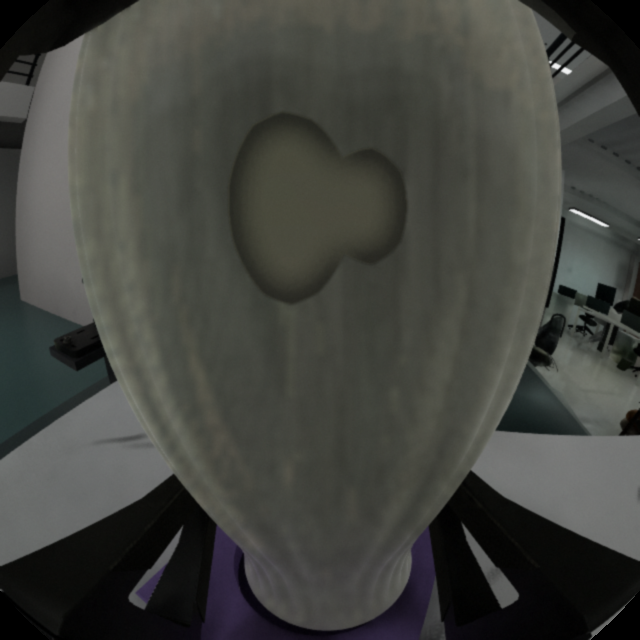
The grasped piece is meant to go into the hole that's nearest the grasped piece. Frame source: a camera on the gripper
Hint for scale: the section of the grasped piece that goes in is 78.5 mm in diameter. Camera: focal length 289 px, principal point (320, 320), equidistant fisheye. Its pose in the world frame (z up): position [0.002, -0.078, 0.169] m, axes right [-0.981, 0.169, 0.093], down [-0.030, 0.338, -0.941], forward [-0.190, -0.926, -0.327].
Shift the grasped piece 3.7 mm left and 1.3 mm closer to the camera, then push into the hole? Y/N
No. Swing the grasped piece's rear end 7 degrees right, pivoting on its bottom. Then make that move, and slide it straight in.
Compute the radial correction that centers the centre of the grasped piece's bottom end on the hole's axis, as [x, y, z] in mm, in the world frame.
[3.9, -0.3, 0.0]
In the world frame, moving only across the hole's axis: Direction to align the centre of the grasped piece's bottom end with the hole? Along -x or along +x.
+x
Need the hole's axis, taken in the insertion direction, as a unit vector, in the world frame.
[0.00, 0.00, -1.00]
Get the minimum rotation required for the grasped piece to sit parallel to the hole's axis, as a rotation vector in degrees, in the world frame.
[-1, -7, 0]
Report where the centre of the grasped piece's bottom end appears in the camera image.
(327, 556)
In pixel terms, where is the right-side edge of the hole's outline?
(400, 573)
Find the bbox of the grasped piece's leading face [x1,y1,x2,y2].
[245, 496, 410, 630]
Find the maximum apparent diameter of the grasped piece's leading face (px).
165 px
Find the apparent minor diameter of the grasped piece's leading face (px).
134 px
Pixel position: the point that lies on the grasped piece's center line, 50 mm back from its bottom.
(326, 502)
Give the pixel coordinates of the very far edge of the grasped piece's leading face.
(342, 497)
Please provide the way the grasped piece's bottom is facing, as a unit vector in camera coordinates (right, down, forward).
[0.03, 0.95, 0.32]
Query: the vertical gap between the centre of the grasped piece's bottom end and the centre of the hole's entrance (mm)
4.9 mm
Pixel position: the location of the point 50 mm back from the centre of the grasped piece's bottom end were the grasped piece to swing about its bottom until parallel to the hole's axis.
(343, 502)
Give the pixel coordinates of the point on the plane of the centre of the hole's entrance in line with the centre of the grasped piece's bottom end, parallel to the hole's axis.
(326, 560)
